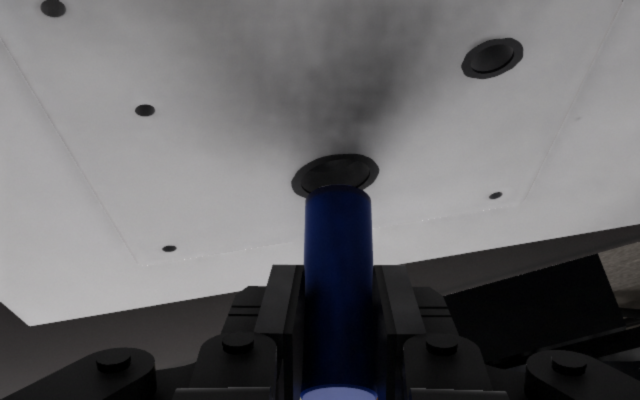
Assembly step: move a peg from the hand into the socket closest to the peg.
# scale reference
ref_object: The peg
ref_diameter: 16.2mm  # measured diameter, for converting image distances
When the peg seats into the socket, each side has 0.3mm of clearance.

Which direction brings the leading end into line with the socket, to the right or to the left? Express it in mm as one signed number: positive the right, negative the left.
0.5
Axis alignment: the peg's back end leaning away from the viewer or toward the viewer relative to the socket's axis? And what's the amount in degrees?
Toward, 5 deg
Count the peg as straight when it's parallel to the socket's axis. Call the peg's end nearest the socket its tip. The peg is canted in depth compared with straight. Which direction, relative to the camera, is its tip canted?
Away from the camera
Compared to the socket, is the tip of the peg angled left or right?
Right.
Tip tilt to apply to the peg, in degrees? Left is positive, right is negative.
+10°
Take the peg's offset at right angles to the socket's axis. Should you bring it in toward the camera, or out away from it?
In toward the camera
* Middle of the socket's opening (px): [335, 178]
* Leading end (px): [338, 201]
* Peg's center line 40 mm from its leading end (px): [338, 357]
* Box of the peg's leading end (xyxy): [305, 182, 371, 218]
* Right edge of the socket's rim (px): [370, 171]
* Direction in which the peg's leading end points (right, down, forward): [0.01, -0.84, 0.54]
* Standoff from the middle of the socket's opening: 4.1 mm
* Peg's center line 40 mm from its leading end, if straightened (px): [371, 359]
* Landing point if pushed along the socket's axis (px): [335, 187]
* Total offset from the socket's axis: 4.2 mm
